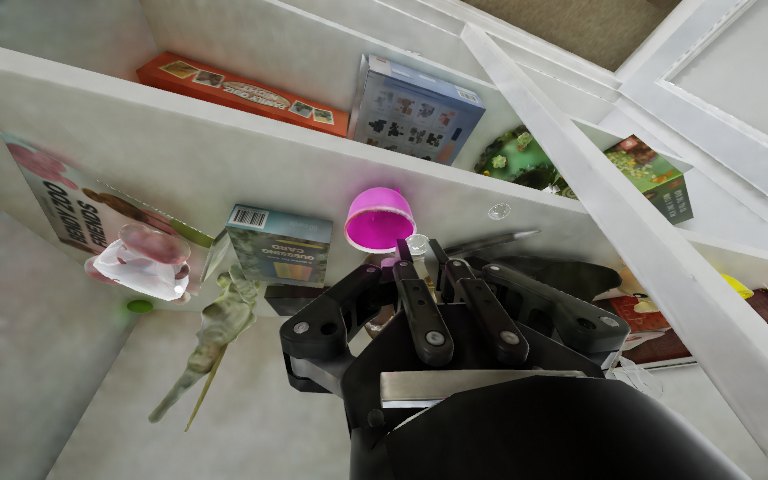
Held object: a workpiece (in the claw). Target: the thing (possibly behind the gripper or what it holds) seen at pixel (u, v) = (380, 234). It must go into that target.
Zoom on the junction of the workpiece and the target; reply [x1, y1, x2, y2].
[260, 90, 530, 360]
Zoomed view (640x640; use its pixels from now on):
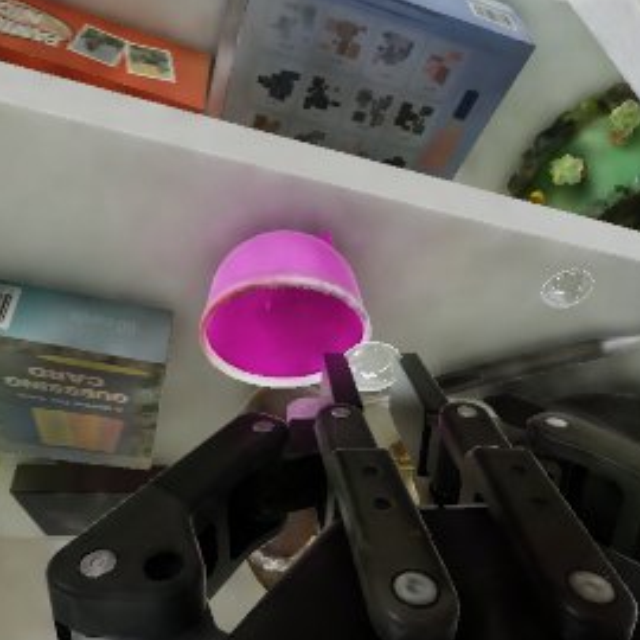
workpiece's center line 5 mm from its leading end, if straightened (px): (371, 373)
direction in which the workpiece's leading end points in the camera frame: [-0.03, -0.73, 0.68]
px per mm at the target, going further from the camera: 1.8
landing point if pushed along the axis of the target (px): (364, 322)

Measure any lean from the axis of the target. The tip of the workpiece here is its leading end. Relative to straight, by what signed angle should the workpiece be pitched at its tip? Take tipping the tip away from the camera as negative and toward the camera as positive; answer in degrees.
+7°

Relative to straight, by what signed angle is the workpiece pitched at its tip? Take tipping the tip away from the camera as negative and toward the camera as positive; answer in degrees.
-7°
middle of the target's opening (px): (285, 342)
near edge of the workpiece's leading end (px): (369, 338)

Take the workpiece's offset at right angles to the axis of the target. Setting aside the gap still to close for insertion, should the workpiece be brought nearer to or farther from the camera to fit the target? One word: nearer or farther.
farther
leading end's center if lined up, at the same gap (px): (286, 378)
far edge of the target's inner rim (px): (292, 385)
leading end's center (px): (369, 359)
